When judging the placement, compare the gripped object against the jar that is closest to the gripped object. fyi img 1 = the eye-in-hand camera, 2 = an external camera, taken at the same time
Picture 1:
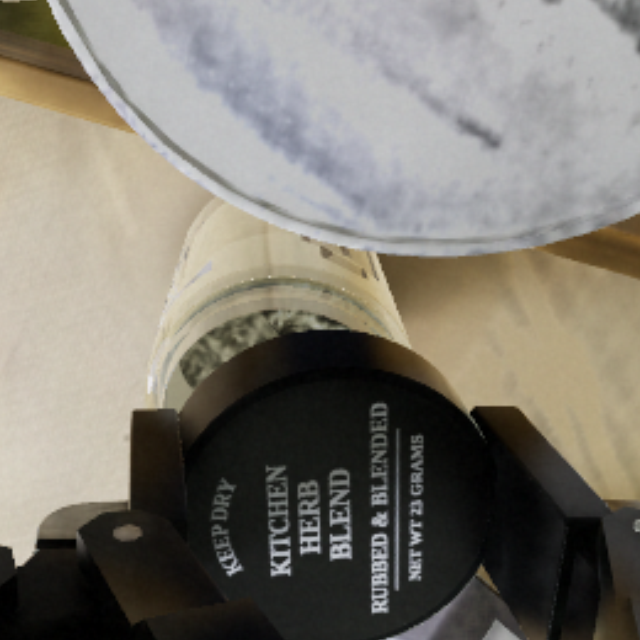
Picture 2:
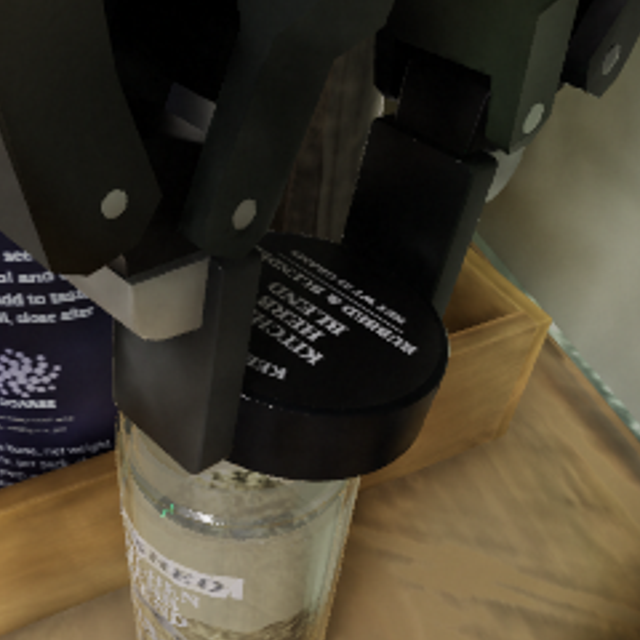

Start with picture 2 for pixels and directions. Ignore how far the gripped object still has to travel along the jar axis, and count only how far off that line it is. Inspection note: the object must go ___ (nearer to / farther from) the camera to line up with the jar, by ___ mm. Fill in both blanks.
Nearer to, 0.8 mm
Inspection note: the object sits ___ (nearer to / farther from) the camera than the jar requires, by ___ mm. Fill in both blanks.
Farther from, 0.8 mm
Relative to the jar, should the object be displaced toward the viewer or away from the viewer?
Toward the viewer
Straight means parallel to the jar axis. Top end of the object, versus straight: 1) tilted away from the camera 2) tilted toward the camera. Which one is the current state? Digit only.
1
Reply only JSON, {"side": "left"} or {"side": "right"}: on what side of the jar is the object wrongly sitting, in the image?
{"side": "right"}
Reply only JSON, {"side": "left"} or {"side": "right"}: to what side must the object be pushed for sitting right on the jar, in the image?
{"side": "left"}
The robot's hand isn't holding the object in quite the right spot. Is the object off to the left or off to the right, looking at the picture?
It's off to the right.
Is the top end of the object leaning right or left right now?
Right
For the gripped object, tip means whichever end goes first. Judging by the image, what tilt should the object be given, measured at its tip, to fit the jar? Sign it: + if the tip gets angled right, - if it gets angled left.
7°
